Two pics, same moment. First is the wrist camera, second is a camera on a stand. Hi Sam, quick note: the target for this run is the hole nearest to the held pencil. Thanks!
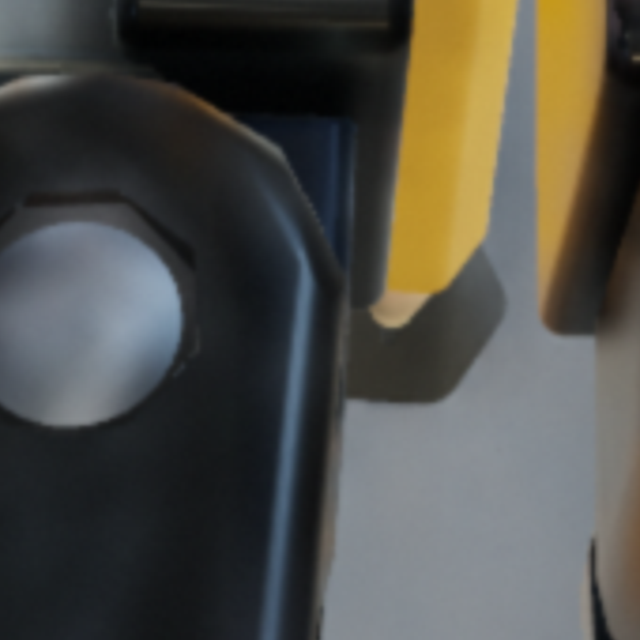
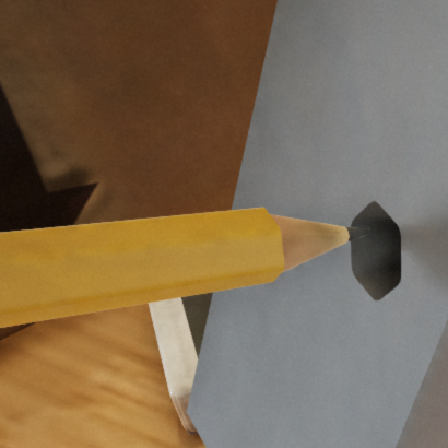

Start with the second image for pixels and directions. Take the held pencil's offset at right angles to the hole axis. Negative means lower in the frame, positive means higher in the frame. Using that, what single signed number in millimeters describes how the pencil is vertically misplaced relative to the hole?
+2.4 mm

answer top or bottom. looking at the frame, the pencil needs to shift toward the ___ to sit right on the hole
bottom

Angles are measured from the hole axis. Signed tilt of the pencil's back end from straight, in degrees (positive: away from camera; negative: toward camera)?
+3°

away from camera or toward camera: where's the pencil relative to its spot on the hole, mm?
toward camera, 1.7 mm

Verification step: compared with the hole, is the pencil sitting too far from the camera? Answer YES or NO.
NO

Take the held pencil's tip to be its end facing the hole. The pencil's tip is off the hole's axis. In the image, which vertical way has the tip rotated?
Up

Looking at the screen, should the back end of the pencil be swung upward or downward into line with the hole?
upward

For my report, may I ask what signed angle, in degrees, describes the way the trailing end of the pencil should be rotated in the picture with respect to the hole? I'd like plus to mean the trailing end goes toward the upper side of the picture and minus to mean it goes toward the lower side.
+3°
